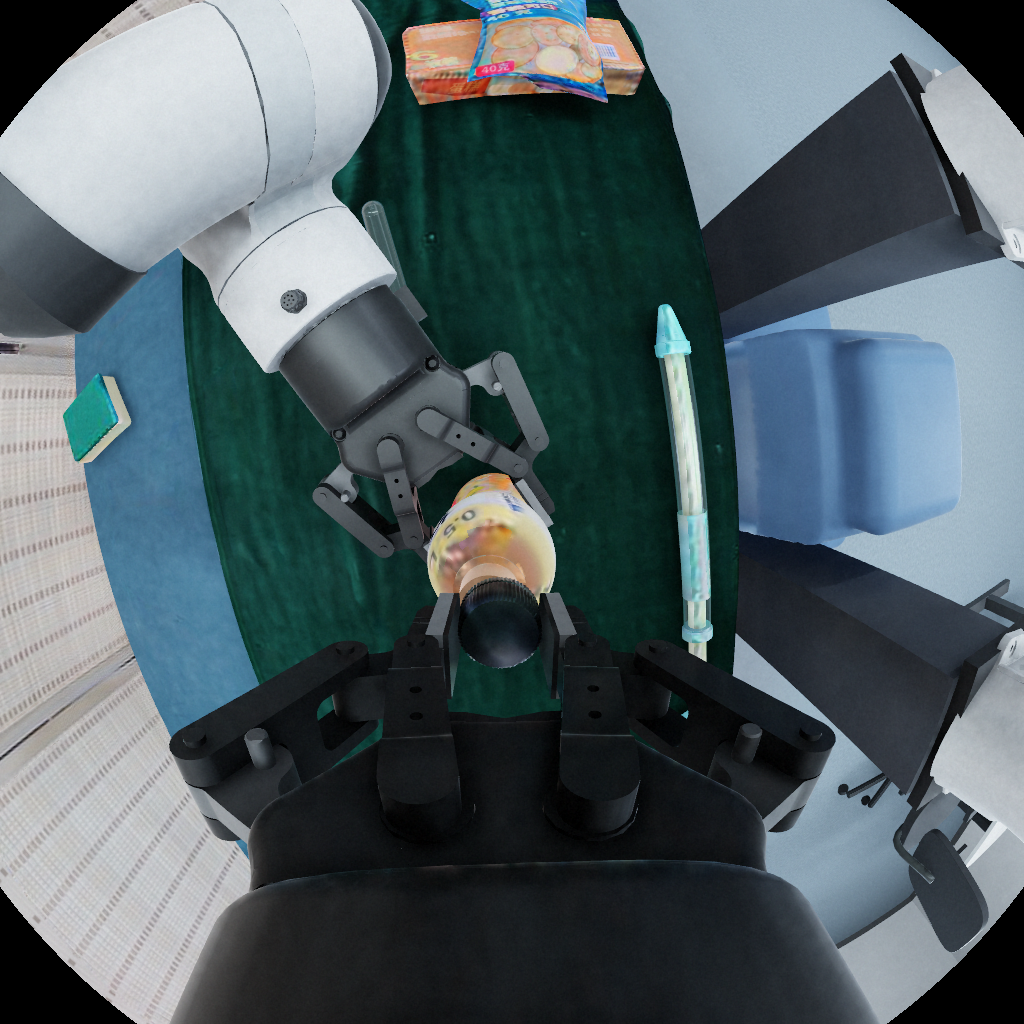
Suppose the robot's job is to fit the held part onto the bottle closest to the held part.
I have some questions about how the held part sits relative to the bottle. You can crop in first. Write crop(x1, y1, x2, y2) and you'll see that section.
crop(400, 530, 540, 670)
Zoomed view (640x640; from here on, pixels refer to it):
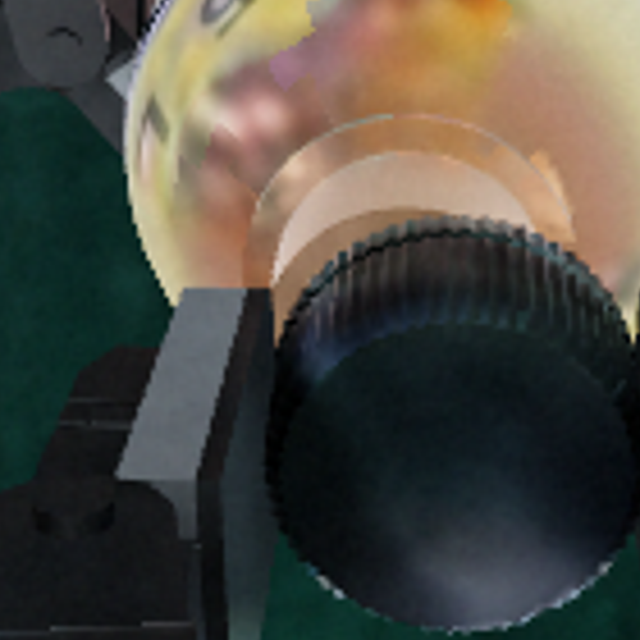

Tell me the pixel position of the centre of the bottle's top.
(409, 346)

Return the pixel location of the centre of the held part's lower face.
(455, 382)

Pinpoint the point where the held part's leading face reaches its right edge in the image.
(637, 383)

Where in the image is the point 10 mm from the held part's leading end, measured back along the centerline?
(456, 439)

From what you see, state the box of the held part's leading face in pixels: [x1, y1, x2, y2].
[273, 213, 637, 538]

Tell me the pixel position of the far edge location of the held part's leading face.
(452, 538)

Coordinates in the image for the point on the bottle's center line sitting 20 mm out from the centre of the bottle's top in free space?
(405, 450)

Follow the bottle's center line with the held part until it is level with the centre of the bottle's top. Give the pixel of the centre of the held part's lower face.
(455, 365)

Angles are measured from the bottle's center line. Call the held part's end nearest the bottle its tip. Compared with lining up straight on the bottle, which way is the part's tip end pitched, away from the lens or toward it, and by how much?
Toward the lens, 2°

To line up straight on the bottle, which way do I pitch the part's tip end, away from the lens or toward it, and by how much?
Away from the lens, 2°

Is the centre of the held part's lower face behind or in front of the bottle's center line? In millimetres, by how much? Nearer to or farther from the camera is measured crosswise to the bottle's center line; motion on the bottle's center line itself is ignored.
2 mm behind

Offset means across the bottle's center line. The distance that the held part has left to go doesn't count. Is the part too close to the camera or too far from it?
Too far

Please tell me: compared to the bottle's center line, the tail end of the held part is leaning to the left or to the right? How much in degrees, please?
0 degrees
